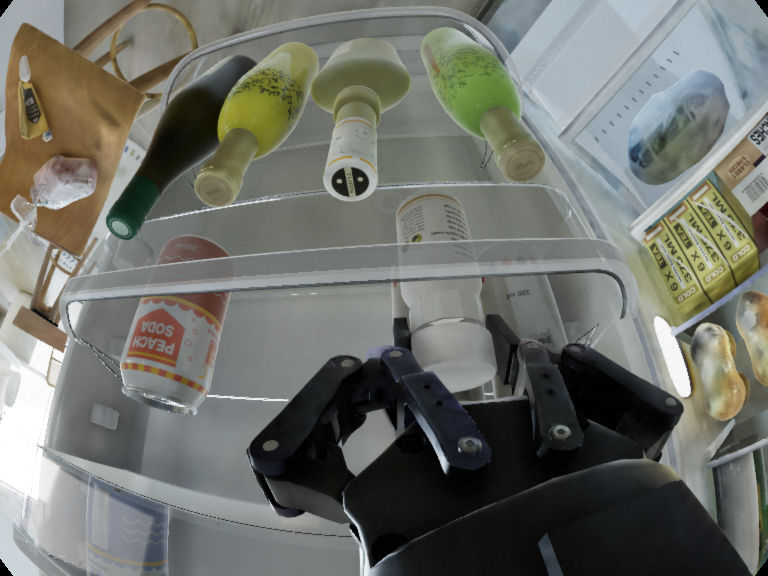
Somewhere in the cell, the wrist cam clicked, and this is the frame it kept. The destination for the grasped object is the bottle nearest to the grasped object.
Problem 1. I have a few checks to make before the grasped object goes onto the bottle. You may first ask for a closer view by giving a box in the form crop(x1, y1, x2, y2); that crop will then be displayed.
crop(380, 280, 530, 430)
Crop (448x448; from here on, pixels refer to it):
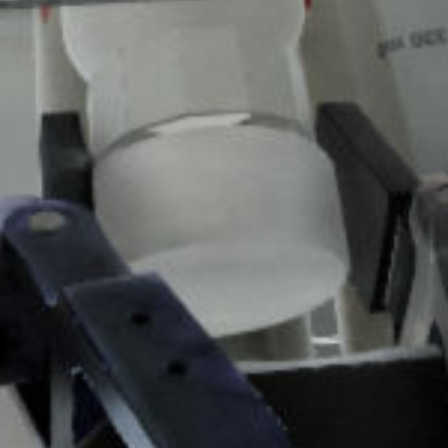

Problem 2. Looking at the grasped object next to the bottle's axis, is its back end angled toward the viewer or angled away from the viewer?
toward

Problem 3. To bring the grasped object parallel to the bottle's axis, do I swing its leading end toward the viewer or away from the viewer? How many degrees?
toward, 5°

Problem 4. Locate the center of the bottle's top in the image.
(204, 165)

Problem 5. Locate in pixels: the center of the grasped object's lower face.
(205, 193)

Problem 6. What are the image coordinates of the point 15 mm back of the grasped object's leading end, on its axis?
(215, 274)

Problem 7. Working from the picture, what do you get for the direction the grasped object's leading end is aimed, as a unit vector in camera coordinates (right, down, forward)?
[-0.01, -0.79, 0.62]

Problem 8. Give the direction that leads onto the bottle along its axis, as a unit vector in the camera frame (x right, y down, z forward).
[-0.02, -0.83, 0.55]

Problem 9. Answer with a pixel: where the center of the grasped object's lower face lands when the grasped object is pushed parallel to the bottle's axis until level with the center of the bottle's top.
(203, 174)

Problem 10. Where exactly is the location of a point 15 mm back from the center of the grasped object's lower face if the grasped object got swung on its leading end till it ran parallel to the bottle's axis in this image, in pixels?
(214, 276)
